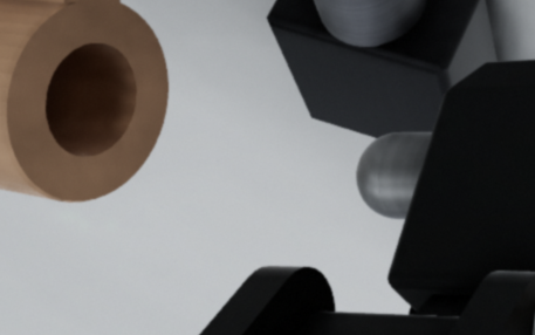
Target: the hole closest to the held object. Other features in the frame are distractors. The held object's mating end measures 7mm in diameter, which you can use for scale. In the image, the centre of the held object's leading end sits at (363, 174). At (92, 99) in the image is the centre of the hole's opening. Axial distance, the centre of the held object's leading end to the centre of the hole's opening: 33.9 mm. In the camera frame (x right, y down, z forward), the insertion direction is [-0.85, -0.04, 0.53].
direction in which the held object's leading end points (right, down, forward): [-0.89, 0.06, 0.45]
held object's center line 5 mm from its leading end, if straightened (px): (412, 182)
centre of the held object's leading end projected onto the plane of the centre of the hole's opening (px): (85, 131)

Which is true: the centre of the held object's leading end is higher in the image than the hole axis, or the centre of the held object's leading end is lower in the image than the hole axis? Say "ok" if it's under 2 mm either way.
lower

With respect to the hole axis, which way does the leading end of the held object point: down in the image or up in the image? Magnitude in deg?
6.7° down

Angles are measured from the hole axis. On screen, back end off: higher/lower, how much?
Higher, 6.7°
